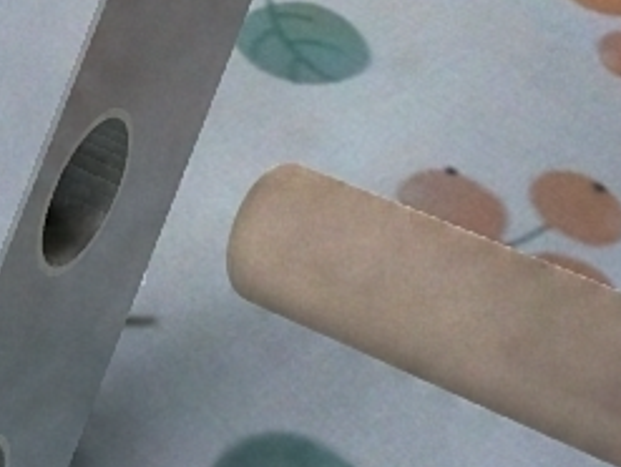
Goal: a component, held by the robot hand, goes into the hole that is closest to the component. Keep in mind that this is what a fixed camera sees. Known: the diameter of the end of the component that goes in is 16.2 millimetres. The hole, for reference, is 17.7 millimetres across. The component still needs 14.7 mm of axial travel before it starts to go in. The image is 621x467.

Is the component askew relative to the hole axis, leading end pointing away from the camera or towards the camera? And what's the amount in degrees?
1° away

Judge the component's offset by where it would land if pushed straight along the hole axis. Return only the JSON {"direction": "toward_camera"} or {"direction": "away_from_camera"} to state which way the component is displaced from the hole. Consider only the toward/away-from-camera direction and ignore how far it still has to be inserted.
{"direction": "away_from_camera"}
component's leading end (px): (239, 217)
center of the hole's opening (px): (87, 192)
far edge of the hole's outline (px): (112, 202)
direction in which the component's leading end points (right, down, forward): [-0.87, -0.31, 0.38]
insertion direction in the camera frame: [-0.87, -0.33, 0.37]
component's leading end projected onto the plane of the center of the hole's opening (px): (127, 167)
